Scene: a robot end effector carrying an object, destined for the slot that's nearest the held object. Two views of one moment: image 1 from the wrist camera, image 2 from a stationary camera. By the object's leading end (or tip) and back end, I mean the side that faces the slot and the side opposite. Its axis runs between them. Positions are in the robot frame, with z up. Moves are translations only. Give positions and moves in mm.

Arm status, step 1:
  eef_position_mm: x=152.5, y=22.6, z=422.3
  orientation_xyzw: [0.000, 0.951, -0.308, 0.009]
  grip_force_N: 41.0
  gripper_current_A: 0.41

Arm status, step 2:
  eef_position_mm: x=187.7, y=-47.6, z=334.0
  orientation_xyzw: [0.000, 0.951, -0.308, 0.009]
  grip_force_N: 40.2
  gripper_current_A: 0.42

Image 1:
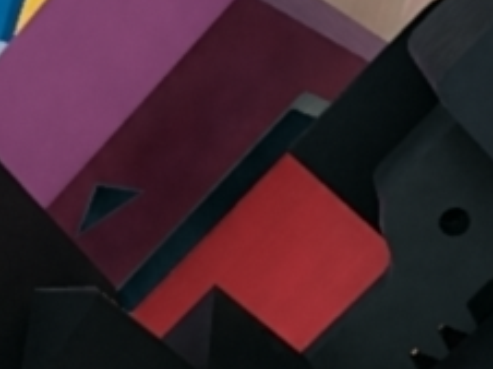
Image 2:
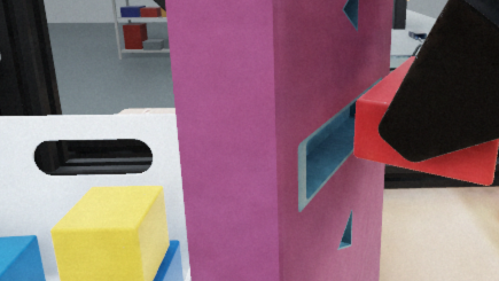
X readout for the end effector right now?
187.7
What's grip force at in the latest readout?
40.2 N
